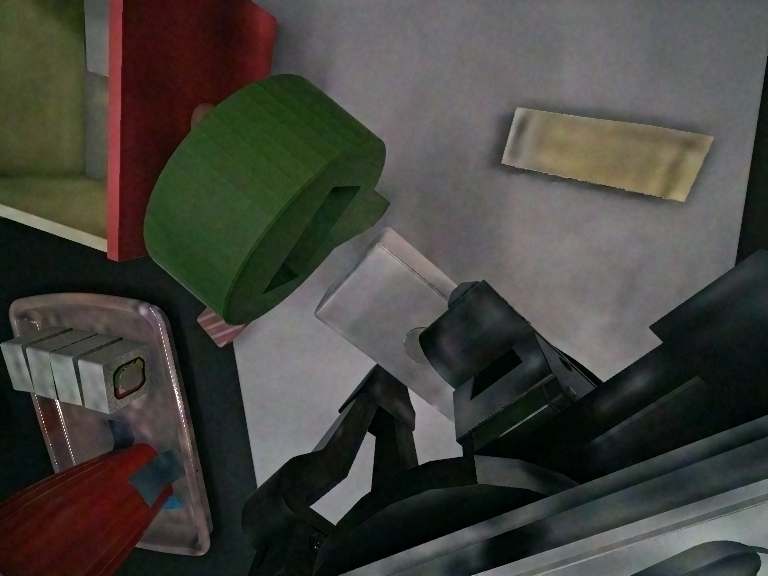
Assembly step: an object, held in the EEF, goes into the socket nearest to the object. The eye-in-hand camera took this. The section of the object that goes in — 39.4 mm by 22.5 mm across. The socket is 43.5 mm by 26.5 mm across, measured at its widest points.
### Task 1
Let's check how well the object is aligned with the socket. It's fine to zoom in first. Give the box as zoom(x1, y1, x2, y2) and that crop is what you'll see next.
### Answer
zoom(160, 170, 440, 450)
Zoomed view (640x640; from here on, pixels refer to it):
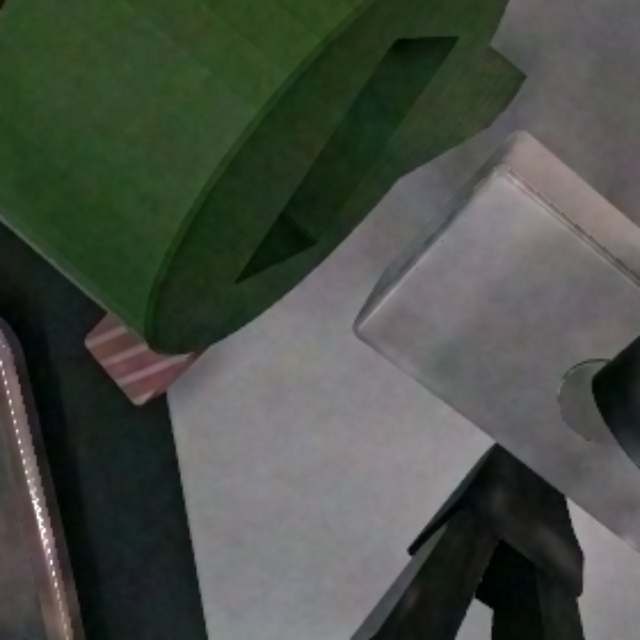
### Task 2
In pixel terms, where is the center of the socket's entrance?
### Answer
(350, 156)
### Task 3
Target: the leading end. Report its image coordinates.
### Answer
(432, 223)
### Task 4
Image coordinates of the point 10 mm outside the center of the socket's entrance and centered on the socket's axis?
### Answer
(401, 199)
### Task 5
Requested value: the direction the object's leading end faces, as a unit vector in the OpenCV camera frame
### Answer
[-0.76, -0.63, -0.19]
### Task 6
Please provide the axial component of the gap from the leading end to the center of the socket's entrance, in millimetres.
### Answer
13.4 mm
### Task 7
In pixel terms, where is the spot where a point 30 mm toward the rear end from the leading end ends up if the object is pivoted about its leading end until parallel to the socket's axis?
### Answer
(571, 341)
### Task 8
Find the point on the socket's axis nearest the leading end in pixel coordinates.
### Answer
(419, 214)
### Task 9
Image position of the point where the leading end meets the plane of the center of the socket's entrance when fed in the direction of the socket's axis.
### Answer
(370, 172)
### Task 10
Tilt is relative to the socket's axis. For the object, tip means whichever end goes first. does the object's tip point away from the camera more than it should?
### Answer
no
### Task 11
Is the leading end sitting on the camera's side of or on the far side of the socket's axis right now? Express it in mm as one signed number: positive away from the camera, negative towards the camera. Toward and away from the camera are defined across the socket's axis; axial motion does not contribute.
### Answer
+16.3
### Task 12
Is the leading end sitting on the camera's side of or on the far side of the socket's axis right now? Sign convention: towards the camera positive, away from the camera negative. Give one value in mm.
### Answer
-16.3
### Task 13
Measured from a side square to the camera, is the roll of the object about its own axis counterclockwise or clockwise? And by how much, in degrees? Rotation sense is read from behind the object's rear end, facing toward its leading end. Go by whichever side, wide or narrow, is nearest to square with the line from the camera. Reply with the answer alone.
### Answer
counterclockwise, 24 degrees
